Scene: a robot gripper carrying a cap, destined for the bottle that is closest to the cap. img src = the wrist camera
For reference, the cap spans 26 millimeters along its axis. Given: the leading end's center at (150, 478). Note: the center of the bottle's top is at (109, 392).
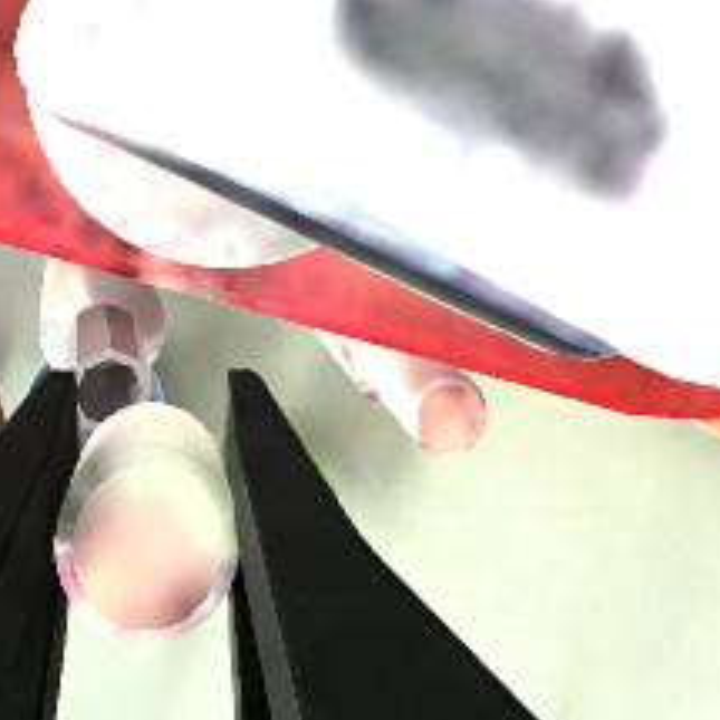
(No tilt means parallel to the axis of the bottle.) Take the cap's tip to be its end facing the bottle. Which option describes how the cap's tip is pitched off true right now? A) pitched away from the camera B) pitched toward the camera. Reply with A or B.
A

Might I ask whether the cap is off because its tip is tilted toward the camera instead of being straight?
No

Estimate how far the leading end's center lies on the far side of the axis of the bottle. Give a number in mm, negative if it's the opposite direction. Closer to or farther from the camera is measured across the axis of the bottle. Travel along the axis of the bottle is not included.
-2

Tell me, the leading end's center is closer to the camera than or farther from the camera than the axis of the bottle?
closer

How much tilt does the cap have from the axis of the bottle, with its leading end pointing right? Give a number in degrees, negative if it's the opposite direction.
3.1

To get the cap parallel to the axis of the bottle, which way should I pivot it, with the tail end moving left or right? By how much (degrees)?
right, 3.1 degrees
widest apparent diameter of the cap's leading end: 159 px
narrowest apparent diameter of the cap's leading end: 145 px
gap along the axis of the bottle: 32 mm
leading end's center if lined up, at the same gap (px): (119, 502)
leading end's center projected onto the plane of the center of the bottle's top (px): (133, 374)
